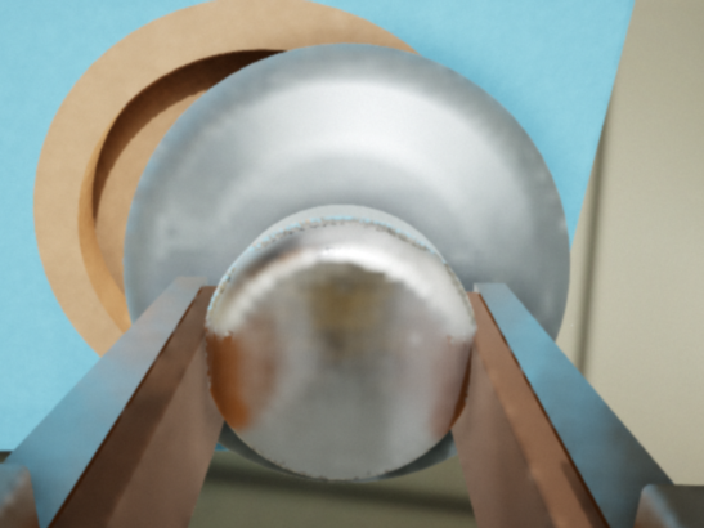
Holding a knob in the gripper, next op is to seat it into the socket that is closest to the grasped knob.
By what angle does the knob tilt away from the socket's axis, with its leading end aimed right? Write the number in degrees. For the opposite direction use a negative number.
5
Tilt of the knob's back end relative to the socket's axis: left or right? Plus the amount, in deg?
5° left
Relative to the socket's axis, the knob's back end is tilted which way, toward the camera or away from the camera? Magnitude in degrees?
16° toward
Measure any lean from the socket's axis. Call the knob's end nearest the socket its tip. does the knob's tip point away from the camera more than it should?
yes
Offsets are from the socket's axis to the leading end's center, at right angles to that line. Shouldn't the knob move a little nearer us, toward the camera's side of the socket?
No
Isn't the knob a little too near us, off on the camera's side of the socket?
Yes
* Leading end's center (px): x=343, y=280
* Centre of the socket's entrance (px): x=270, y=248
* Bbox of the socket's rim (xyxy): [78, 49, 455, 396]
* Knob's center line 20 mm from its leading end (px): x=341, y=313
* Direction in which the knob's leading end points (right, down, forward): [0.04, -0.26, 0.97]
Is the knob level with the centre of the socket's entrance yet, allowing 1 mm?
No
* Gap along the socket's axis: 21.6 mm
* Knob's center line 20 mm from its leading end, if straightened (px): x=354, y=351
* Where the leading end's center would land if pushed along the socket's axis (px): x=335, y=226
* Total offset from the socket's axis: 13.0 mm
